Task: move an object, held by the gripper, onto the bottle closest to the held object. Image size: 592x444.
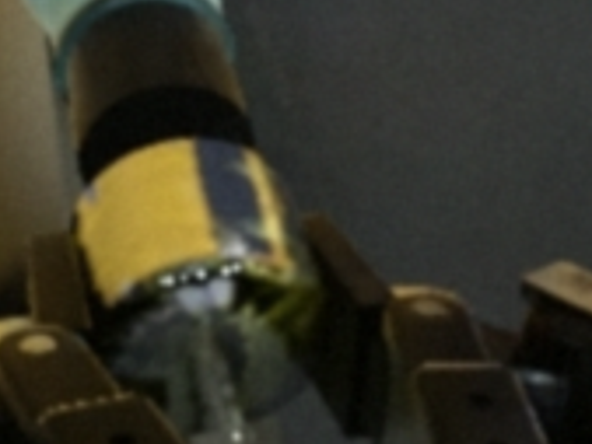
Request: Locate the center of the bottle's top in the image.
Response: (167, 156)

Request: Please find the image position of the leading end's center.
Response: (182, 230)

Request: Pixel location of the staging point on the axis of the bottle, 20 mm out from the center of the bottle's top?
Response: (184, 232)

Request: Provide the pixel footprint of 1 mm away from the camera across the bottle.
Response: 4.0

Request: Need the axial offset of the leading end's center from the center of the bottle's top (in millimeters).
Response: 21

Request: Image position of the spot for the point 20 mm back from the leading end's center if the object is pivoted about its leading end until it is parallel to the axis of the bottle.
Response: (201, 320)

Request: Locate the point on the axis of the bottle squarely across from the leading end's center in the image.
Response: (185, 237)

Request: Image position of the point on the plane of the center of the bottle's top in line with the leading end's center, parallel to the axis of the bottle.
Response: (164, 149)

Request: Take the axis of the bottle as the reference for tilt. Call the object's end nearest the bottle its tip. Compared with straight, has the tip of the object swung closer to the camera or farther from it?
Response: farther

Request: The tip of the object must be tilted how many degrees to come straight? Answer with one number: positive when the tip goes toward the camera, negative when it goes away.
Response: +4°

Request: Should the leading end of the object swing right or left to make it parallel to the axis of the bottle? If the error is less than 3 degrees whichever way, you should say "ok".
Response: ok

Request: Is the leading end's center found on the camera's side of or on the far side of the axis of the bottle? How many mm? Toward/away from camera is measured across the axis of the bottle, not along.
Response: 2 mm to the camera's side

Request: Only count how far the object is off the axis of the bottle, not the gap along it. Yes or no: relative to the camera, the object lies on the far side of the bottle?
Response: No
